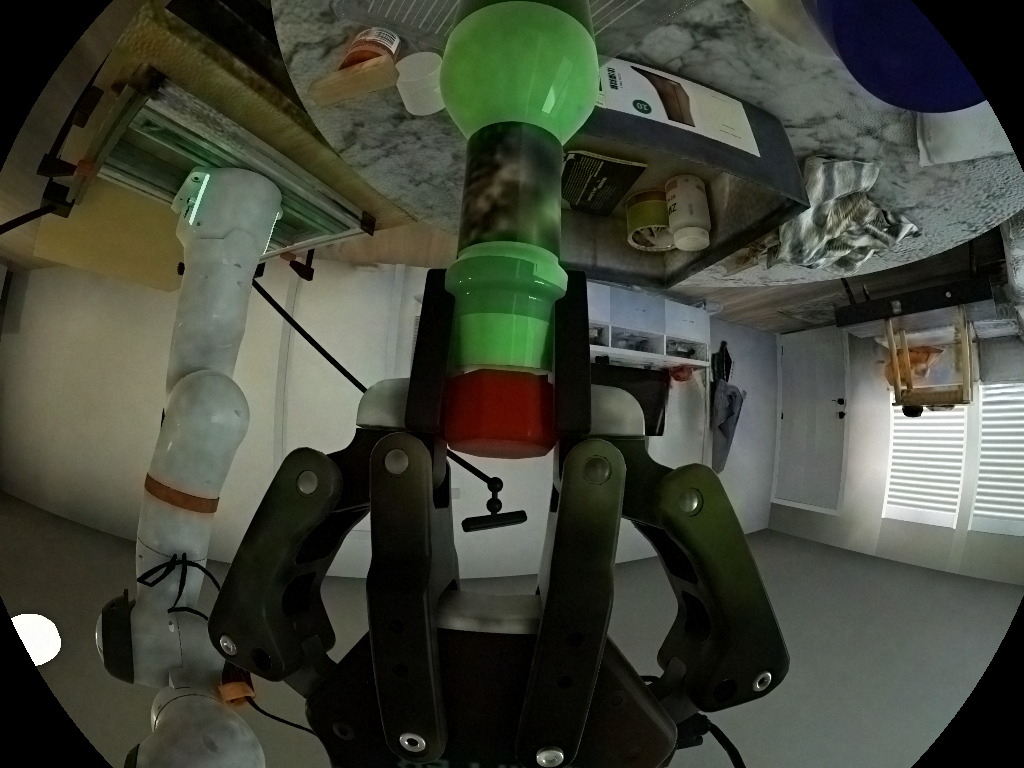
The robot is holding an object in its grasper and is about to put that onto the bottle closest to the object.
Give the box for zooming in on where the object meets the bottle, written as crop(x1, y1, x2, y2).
crop(430, 360, 600, 530)
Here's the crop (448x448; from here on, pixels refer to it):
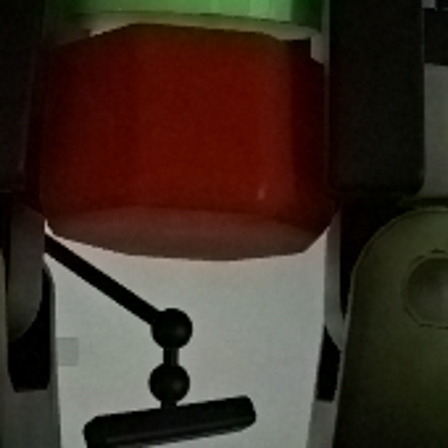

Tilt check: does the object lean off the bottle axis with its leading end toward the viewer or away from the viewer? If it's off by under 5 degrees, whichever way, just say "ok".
away
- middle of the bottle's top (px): (191,28)
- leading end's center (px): (191,79)
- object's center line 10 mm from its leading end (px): (185,195)
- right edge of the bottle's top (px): (321,35)
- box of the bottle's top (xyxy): [61, 12, 322, 41]
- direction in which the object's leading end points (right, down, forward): [0.04, -0.93, 0.37]
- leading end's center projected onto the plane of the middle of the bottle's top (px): (193,28)
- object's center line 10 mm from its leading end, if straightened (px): (185,198)
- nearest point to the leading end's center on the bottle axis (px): (188,79)
